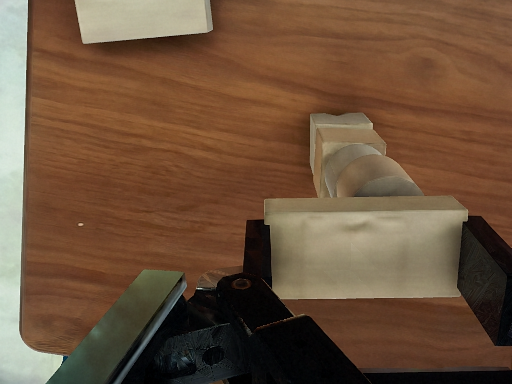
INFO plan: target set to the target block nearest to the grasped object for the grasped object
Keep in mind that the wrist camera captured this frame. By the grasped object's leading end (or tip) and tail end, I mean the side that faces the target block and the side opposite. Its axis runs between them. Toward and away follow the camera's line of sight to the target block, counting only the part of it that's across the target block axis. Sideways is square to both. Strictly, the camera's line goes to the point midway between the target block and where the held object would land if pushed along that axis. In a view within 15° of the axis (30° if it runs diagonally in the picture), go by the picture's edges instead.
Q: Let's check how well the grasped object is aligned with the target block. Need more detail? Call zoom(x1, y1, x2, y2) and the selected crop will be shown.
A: zoom(212, 80, 512, 380)
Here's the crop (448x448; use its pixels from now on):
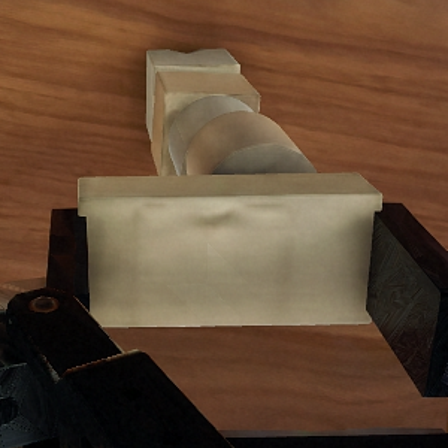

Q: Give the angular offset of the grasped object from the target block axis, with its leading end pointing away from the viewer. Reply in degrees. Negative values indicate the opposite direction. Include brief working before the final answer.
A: If it were straight, the grasped object would be seen about 26° from end-on
It's seen about 23° from end-on
Its tail end leans 26 - 23 = 3° toward the viewer, so its leading end points away from the viewer
Final answer: 3
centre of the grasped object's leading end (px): x=215, y=236
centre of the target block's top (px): x=262, y=202
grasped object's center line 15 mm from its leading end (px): x=227, y=262
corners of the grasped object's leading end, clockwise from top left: x=77, y=176, x=358, y=171, x=348, y=293, x=80, y=297
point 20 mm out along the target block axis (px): x=283, y=237
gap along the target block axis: 14.1 mm
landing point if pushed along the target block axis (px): x=205, y=211
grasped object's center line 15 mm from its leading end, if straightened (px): x=228, y=266
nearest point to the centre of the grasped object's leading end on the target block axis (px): x=276, y=226
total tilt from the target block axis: 3°
